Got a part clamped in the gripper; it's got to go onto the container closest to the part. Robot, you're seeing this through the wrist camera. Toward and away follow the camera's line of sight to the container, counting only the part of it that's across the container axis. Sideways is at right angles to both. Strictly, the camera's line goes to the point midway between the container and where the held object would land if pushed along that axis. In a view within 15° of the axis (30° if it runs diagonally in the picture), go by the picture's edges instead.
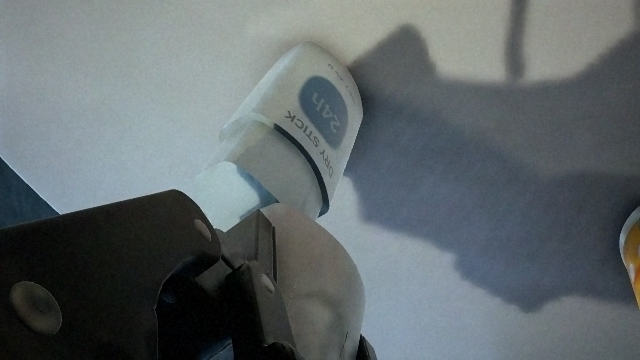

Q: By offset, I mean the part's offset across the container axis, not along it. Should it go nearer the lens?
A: Yes
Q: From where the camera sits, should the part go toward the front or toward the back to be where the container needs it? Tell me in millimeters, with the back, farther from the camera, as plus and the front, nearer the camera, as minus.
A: -1.5 mm
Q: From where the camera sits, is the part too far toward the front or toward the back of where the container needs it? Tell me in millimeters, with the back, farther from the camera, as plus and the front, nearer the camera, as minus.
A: +1.5 mm
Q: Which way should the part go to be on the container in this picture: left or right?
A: left
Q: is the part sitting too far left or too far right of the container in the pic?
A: too far right
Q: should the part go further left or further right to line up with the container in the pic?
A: further left
